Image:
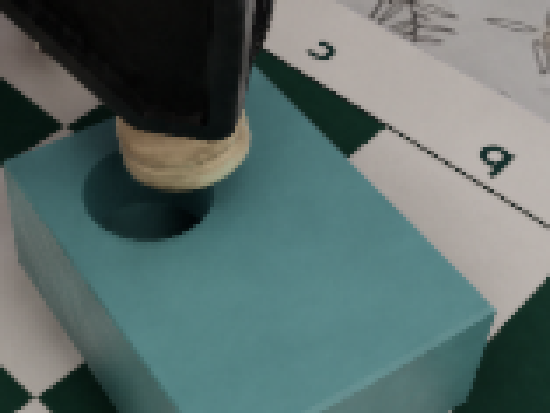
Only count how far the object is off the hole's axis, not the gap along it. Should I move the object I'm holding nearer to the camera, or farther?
I should move it nearer.
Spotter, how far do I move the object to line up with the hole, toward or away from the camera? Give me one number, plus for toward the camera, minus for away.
+2.5 mm
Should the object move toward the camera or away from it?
toward
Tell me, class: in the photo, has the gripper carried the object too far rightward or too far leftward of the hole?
It has carried it too far rightward.
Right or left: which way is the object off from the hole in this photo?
It's off to the right.
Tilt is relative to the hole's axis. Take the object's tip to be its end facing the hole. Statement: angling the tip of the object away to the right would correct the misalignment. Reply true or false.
false
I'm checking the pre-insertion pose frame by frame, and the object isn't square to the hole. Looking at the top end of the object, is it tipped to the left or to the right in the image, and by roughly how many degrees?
To the left, about 10°
